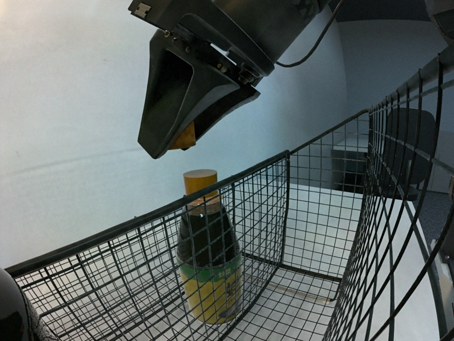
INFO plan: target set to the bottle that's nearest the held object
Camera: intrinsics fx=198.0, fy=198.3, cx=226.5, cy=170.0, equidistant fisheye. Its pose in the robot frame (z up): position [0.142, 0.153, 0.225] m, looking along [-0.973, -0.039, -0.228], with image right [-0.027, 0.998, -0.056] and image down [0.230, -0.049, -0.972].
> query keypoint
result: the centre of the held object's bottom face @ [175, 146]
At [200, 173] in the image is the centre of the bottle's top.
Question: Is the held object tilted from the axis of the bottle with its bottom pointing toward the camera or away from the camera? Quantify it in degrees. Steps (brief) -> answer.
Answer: If it were straight, the held object would be seen about 85° from end-on
It's seen about 84° from end-on
Its upper end leans 85 - 84 = 1° toward the camera, so its bottom points away from the camera
Answer: Away, 1°

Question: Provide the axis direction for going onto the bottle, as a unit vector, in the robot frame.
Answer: [0.00, 0.00, -1.00]

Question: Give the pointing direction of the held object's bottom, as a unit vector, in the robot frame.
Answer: [-0.02, 0.01, -1.00]

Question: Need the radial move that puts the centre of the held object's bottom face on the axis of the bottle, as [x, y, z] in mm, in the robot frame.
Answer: [0.2, 16.8, 0.0]

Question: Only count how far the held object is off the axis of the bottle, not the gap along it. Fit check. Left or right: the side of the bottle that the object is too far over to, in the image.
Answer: Left

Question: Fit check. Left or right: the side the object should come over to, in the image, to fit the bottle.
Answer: Right

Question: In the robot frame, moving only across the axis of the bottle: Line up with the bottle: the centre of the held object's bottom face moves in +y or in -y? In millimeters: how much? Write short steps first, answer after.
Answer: Move right ≈ 16.3 mm, along [-0.24, 0.97, 0.00]
Move away from the camera ≈ -4.2 mm, along [-0.97, -0.24, 0.00]
y: 16.3 × 0.97 + -4.2 × -0.24 = 16.8 mm
Answer: +y, 16.8 mm

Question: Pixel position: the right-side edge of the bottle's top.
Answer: [217, 171]

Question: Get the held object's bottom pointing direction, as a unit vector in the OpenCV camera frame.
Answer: [0.06, 0.97, 0.25]

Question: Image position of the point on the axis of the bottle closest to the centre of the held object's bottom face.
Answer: [197, 145]

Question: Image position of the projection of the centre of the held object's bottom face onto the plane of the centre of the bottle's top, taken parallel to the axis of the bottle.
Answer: [178, 174]
